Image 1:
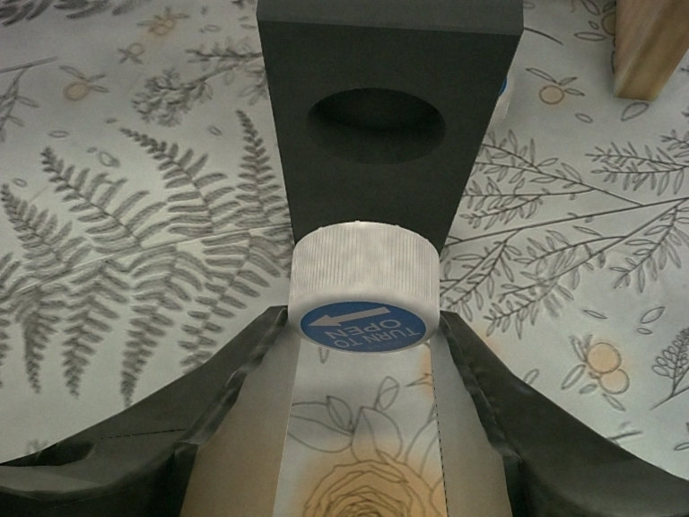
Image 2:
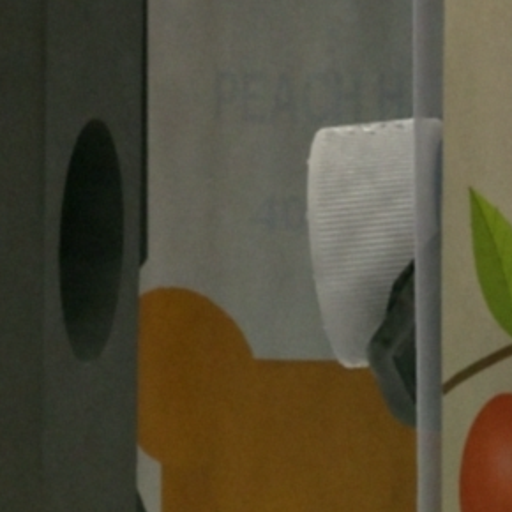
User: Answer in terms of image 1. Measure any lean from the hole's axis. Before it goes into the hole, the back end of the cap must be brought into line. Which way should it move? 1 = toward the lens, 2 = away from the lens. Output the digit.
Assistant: 2
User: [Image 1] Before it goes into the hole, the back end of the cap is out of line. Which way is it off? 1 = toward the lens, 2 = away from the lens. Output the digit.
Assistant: 1
